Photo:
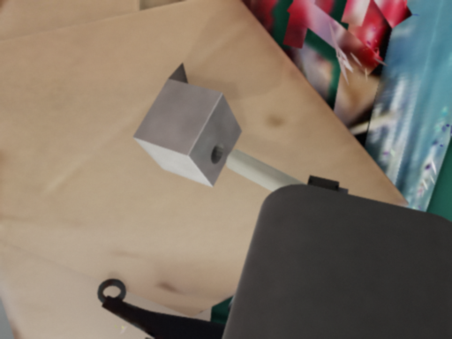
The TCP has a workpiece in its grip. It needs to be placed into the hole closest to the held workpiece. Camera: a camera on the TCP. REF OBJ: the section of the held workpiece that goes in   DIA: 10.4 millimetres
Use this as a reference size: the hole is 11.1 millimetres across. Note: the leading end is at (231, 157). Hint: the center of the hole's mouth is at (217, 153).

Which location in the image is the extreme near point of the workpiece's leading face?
(226, 156)
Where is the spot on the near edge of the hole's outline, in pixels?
(212, 151)
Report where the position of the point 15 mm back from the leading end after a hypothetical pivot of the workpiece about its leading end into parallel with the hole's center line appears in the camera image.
(257, 166)
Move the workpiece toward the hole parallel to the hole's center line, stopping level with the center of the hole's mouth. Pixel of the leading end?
(221, 154)
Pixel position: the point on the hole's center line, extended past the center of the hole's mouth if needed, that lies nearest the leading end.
(227, 156)
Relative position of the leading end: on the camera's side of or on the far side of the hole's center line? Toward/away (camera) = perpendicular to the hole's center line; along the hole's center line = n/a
Far side
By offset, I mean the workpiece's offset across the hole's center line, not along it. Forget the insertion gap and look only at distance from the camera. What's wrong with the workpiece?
Too far from the camera.
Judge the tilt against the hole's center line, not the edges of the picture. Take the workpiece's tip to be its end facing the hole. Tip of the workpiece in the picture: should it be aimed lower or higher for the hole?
lower
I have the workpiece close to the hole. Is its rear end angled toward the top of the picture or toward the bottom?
Bottom
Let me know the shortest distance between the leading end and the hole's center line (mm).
4.8
